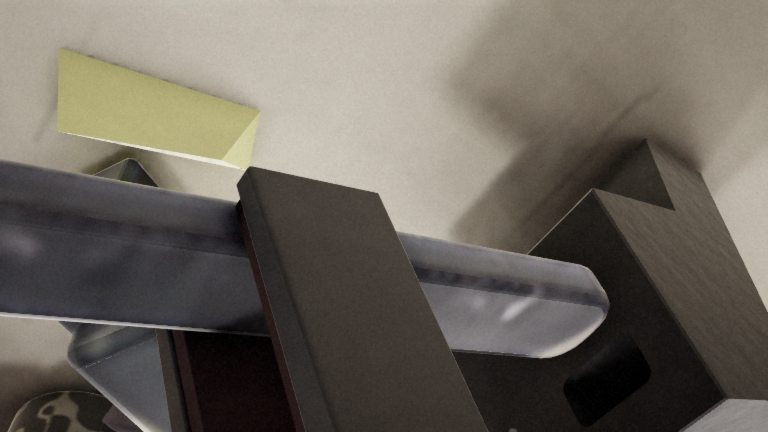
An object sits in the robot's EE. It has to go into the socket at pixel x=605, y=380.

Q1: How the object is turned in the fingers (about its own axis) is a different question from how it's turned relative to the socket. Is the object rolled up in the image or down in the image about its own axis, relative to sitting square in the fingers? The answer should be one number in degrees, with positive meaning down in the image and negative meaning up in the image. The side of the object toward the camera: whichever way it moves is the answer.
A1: -3
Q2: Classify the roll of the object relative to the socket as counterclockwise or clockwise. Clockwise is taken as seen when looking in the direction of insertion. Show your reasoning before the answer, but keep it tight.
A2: Across its leading end, its midline runs from (572, 296) to (595, 334)
Matched to the socket, that would run from (573, 296) to (595, 334)
So it's rolled about 2° counterclockwise
Answer: counterclockwise
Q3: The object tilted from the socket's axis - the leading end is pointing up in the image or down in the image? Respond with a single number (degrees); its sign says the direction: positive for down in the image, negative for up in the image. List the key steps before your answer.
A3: Leading end at (584, 315)
50 mm back along its center line: (365, 286)
If it were straight, that would be at (368, 285)
The difference has a component of 1.3 px down in the image
At about 6.83 px/mm, that's 1.3 / 6.83 = 0.2 mm
Its rear end leans asin(0.2 / 50) = 0° that way
Answer: 0
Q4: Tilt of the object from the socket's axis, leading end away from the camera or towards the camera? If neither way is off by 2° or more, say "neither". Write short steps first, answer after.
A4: Leading end at (584, 315)
50 mm back along its center line: (365, 286)
If it were straight, that would be at (368, 285)
The difference has a component of 3.0 px away from the camera
At about 4.14 px/mm, that's 3.0 / 4.14 = 0.7 mm
Its rear end leans asin(0.7 / 50) = 1° that way, so its leading end points towards the camera
Answer: neither
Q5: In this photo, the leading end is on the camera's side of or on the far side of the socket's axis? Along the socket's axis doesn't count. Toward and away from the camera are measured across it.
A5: camera's side
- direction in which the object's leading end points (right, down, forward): [0.78, 0.15, 0.60]
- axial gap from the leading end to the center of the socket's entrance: 10.3 mm
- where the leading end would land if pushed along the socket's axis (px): (618, 319)
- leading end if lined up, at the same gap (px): (570, 378)
